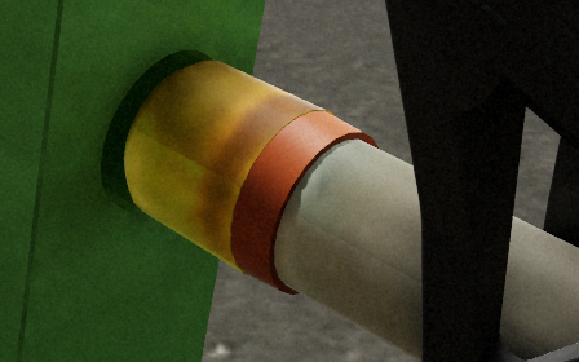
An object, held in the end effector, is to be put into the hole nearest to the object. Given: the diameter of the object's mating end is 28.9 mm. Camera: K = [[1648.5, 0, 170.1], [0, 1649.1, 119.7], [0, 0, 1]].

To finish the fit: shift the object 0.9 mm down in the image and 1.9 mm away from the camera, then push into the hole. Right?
Yes. It's already straight, so go ahead.
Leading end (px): [173, 131]
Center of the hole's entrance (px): [163, 132]
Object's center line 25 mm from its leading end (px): [287, 193]
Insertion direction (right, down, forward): [-0.73, -0.40, 0.55]
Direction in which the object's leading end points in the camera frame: [-0.73, -0.39, 0.56]
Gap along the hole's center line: 2.9 mm
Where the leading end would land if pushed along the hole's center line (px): [160, 124]
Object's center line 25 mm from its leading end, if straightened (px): [288, 194]
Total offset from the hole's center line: 2.0 mm
